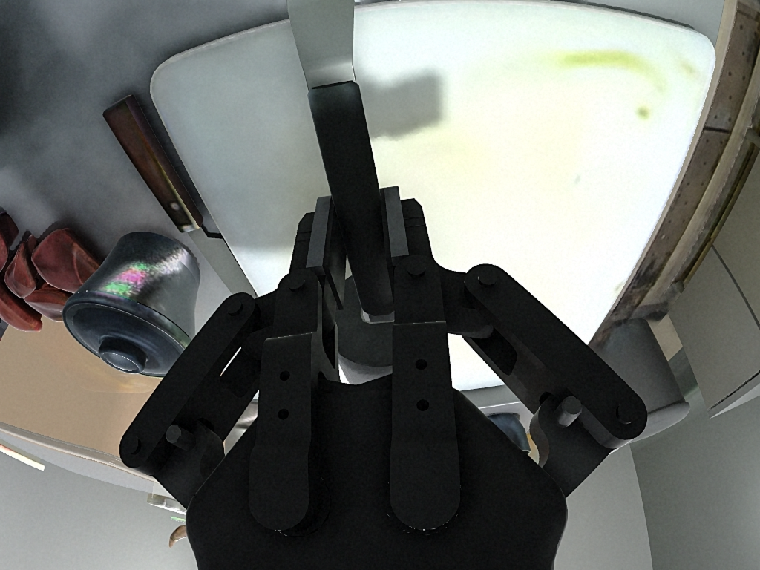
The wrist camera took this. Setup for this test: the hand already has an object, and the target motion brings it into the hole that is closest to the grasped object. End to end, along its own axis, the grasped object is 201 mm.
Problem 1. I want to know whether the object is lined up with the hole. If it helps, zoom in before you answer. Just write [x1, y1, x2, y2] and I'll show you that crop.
[300, 170, 520, 390]
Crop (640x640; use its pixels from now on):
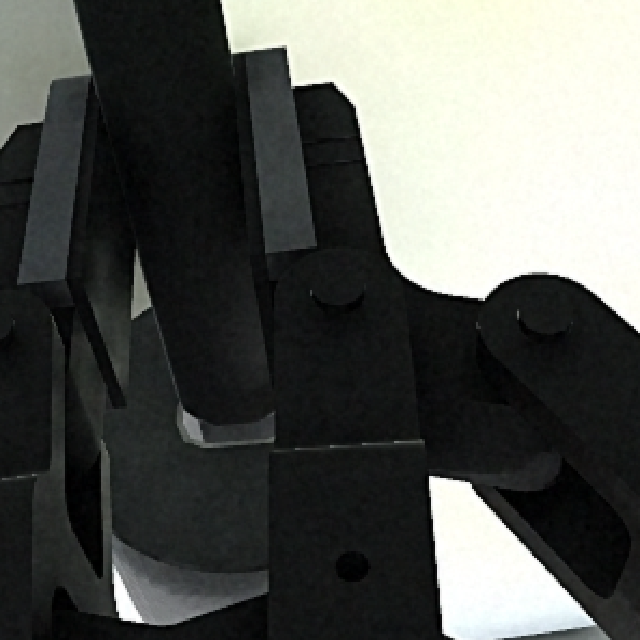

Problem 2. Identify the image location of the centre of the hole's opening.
(237, 411)

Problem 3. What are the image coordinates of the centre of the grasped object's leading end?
(236, 406)

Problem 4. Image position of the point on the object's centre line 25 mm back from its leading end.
(212, 295)

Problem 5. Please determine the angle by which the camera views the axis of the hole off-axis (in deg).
35°

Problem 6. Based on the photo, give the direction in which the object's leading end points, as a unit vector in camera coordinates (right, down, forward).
[0.14, 0.67, 0.73]

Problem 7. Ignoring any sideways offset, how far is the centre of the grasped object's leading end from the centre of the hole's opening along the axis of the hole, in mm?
13 mm

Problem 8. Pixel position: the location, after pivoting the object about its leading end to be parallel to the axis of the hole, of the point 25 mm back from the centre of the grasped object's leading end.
(216, 304)

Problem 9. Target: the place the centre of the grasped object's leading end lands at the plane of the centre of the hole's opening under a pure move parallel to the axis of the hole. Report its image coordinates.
(246, 451)

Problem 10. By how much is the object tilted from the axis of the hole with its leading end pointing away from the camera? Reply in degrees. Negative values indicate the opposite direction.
-4

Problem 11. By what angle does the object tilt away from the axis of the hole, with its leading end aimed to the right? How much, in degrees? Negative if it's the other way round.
1

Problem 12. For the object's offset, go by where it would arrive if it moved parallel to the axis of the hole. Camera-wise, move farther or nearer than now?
Farther

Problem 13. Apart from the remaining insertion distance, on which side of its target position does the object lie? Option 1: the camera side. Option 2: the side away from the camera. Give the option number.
1
